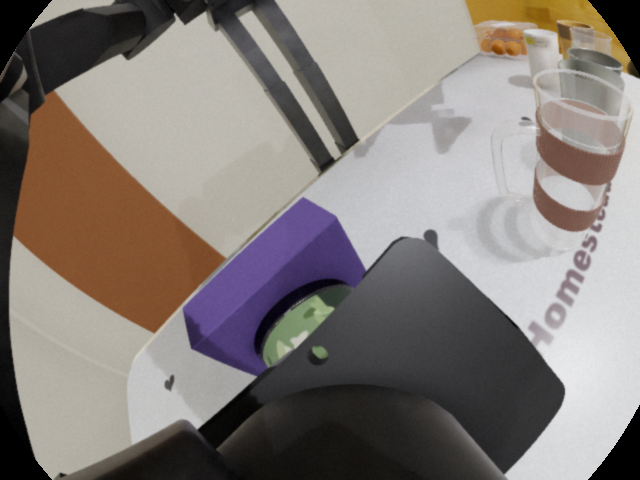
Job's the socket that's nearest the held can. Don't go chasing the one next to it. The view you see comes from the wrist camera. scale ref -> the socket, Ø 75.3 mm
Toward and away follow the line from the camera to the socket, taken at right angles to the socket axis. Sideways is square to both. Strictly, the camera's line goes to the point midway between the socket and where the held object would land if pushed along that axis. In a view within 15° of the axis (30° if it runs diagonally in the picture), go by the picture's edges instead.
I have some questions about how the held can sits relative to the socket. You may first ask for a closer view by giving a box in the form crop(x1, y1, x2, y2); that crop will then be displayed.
crop(180, 220, 390, 430)
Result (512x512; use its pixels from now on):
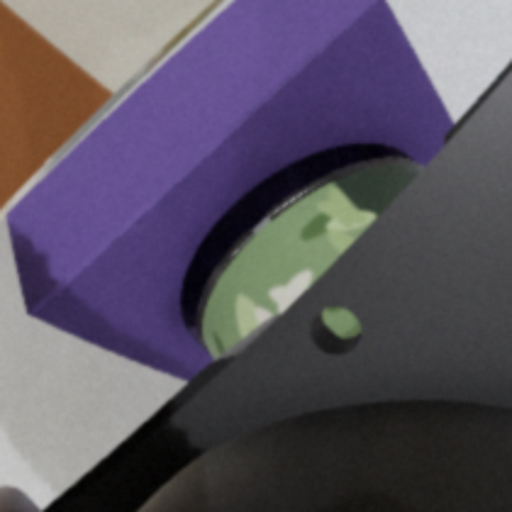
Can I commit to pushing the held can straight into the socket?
Not yet. Swing the held can's back end 4° toward the camera, pivoting on its leading end. Move the held can 1.0 mm left. Then guide it straight in.
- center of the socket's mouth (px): (314,262)
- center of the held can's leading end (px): (326,271)
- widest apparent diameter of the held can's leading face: 285 px
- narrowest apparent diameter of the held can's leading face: 141 px
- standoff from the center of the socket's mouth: 4.2 mm
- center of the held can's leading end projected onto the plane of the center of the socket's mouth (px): (317,261)
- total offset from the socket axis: 1.1 mm
